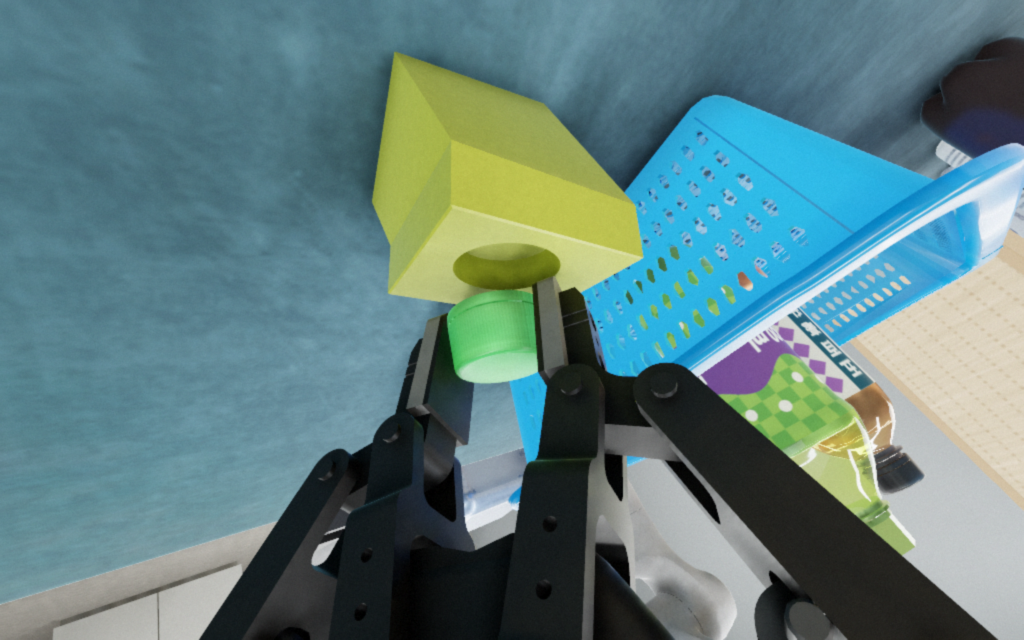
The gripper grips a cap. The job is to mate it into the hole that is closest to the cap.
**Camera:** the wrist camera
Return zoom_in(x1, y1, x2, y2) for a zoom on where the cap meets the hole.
zoom_in(410, 190, 620, 400)
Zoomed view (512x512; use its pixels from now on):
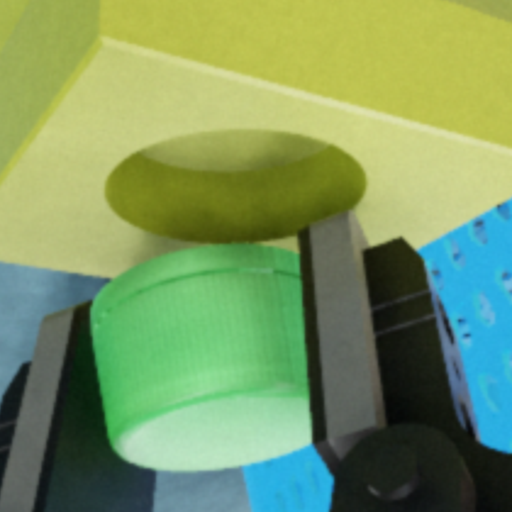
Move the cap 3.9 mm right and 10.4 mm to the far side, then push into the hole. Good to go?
No. That move goes the wrong way. Tilt the cap's rear end 7° left and 7° to the far side, pivoting on its leading end. Move the cap 3.9 mm right and 10.4 mm to the near side. Then slide it straight in.
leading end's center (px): (208, 302)
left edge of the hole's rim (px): (105, 197)
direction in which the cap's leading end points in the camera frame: [-0.16, -0.89, 0.42]
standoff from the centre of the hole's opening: 10.4 mm
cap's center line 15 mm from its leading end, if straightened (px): (212, 415)
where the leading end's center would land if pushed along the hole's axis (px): (206, 228)
